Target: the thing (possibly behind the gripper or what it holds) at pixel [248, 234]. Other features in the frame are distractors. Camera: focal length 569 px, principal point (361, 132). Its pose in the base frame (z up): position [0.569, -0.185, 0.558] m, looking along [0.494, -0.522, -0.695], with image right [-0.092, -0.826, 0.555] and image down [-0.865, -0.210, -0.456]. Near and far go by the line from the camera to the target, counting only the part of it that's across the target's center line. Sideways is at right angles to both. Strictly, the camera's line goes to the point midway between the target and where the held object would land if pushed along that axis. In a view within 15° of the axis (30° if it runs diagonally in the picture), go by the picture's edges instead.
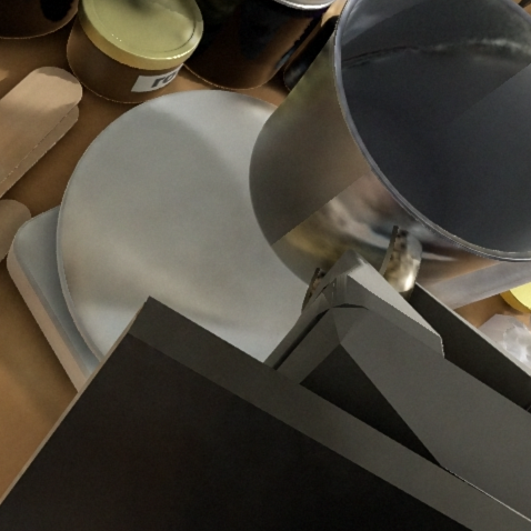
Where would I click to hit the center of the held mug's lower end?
(351, 193)
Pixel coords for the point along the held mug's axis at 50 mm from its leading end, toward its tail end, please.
(416, 145)
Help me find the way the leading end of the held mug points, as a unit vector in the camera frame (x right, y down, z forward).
[-0.47, 0.42, 0.78]
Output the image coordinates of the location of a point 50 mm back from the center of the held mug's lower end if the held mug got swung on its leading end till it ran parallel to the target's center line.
(428, 139)
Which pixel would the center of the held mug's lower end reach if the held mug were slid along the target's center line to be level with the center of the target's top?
(290, 236)
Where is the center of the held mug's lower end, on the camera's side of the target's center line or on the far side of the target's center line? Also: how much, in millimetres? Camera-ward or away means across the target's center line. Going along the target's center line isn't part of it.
Far side, 18.2 mm
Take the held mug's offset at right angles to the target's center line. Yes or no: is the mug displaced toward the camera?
No
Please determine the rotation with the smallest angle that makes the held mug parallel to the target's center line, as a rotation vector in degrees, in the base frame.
[6, 4, 0]
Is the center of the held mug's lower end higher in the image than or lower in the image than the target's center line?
Lower
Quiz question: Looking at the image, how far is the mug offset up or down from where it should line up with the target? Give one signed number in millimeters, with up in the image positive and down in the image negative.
-12.8 mm
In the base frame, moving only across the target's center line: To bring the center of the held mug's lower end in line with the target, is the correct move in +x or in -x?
-x
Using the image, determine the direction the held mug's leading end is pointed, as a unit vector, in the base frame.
[0.07, -0.11, -0.99]
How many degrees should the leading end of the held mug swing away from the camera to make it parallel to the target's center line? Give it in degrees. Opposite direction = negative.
-7
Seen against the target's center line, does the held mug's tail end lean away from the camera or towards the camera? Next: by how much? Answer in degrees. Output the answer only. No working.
Towards, 7°
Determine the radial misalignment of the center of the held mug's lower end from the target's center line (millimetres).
22.2 mm
